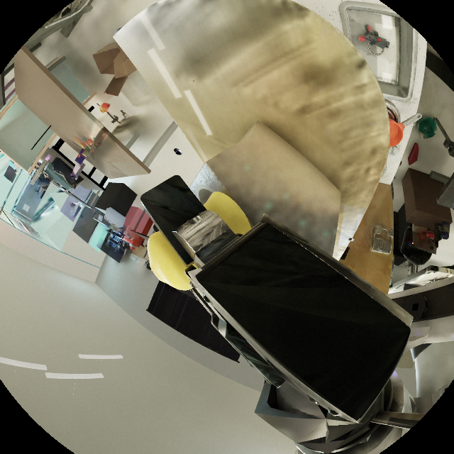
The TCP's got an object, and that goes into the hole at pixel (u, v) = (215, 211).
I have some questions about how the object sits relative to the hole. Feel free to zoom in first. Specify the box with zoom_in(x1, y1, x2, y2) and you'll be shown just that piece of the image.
zoom_in(80, 110, 330, 360)
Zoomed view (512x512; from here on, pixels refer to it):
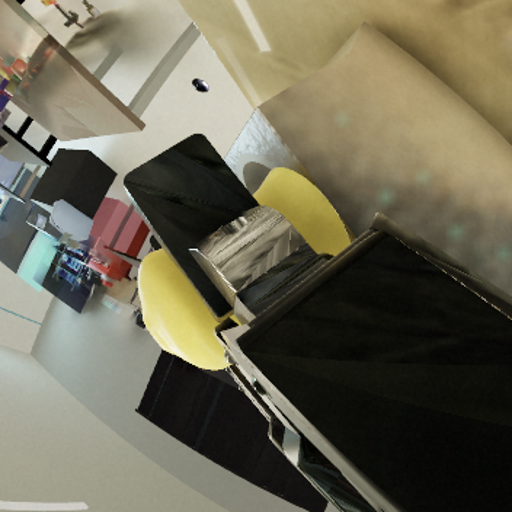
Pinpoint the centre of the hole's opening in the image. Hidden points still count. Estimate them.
[278, 207]
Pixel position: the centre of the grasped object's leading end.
[308, 222]
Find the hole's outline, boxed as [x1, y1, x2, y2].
[242, 161, 318, 249]
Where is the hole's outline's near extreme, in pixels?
[294, 191]
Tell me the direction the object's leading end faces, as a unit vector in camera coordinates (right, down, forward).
[0.75, -0.55, 0.37]
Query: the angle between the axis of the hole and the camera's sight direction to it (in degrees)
69
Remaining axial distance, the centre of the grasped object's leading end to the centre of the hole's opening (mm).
4 mm
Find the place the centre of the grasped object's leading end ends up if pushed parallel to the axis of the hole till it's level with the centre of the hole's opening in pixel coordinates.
[319, 212]
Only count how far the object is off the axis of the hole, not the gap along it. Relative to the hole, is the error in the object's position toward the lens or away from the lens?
Toward the lens
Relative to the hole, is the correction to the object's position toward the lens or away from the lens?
Away from the lens
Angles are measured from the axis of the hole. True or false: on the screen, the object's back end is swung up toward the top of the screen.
True
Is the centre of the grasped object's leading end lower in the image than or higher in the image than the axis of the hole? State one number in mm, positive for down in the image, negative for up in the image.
9
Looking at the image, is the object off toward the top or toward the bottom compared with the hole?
It's off toward the bottom of the image.
